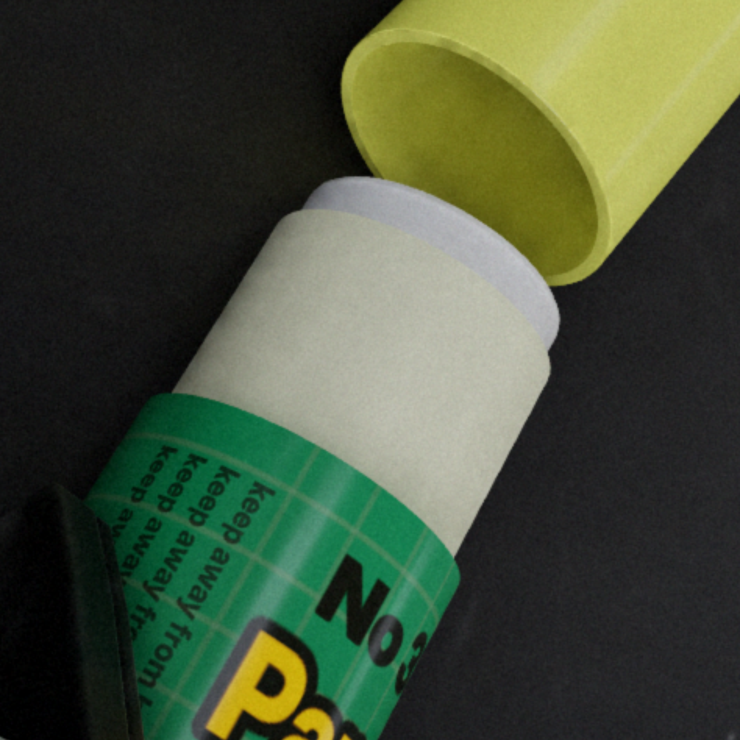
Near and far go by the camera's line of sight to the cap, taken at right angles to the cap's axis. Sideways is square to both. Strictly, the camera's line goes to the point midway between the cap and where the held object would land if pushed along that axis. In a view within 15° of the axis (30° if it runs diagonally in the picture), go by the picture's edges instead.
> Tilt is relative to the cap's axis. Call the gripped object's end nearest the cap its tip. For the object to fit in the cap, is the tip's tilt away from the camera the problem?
No

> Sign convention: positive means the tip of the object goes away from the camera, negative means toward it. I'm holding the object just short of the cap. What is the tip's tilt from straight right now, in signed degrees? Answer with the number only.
-5

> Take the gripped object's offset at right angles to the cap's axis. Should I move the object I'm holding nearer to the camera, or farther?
I should move it farther.

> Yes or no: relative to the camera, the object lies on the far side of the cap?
No

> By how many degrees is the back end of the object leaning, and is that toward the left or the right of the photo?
11°, toward the right.

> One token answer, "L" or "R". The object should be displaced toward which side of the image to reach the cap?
L

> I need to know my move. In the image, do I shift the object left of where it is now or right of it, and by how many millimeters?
Left of it, 3.6 mm

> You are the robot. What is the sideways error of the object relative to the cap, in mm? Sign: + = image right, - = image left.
+3.6 mm
